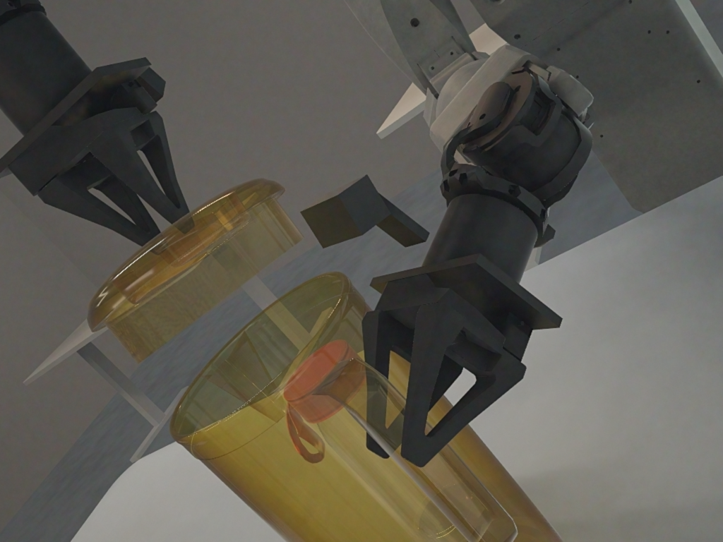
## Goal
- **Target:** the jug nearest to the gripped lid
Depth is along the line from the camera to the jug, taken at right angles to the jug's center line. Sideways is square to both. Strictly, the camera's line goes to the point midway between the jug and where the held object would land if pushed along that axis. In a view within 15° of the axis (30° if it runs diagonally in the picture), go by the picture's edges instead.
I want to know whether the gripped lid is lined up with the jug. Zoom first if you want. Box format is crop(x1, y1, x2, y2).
crop(70, 130, 440, 500)
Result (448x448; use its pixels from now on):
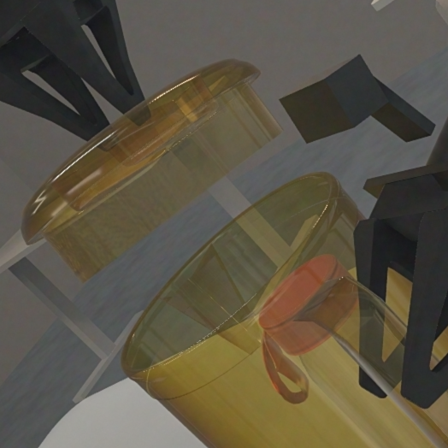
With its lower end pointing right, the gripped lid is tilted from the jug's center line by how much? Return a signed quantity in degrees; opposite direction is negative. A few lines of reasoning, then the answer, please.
Lower end at (185, 205)
50 mm back along its center line: (127, 130)
If it were straight, that would be at (120, 136)
The difference has a component of 8.5 px right
At about 1.93 px/mm, that's 8.5 / 1.93 = 4.4 mm
Its back end leans asin(4.4 / 50) = 5° that way, so its lower end points left
So: -5
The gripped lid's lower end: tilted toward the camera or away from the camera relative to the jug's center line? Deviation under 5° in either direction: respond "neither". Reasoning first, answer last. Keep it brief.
If it were straight, the gripped lid would be seen about 80° from end-on
It's seen about 90° from end-on
Its back end leans 90 - 80 = 10° away from the camera, so its lower end points toward the camera
So: toward
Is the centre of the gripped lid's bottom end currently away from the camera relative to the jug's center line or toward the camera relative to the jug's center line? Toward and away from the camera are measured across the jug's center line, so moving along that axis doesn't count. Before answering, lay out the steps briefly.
Lower end at (185, 205), jug at (226, 265)
Gap along the axis ≈ 37.0 mm
Pushed straight in, it lands at (231, 254)
Its miss has a component of 4.9 px away from the camera
Scale that way ≈ 0.46 px/mm
Offset = 4.9 / 0.46 = 10.7 mm
So: away
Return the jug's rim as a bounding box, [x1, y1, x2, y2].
[124, 174, 330, 369]
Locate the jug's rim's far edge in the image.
(206, 243)
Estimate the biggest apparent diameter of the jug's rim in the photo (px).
274
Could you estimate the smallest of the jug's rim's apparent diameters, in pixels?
69
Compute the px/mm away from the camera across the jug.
0.5
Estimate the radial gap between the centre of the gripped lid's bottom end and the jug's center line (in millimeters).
12.2
